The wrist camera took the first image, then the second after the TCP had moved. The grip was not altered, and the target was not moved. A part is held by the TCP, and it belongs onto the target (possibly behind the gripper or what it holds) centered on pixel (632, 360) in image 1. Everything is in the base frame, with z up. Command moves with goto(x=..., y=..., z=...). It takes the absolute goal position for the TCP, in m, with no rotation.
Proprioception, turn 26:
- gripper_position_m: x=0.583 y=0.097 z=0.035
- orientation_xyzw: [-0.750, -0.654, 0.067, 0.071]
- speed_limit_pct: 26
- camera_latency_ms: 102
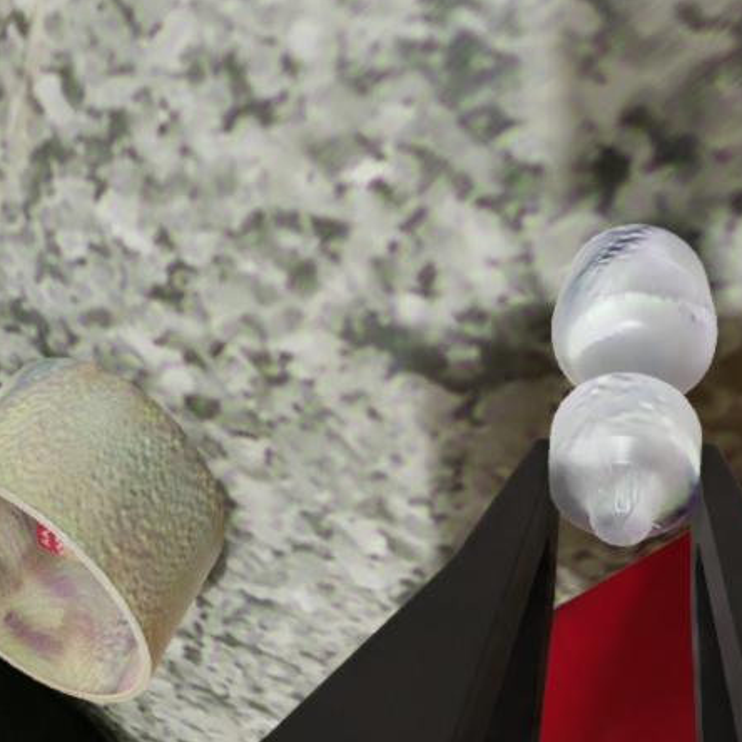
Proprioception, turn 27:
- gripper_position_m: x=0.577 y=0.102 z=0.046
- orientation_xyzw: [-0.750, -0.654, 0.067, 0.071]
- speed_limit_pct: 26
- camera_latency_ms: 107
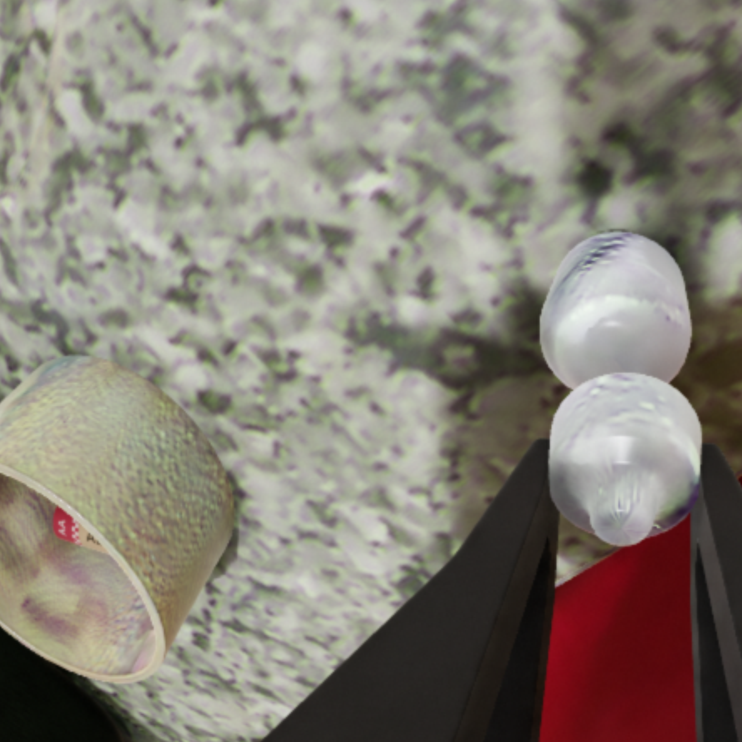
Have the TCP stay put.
goto(x=0.577, y=0.102, z=0.046)
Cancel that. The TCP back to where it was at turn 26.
goto(x=0.583, y=0.097, z=0.035)
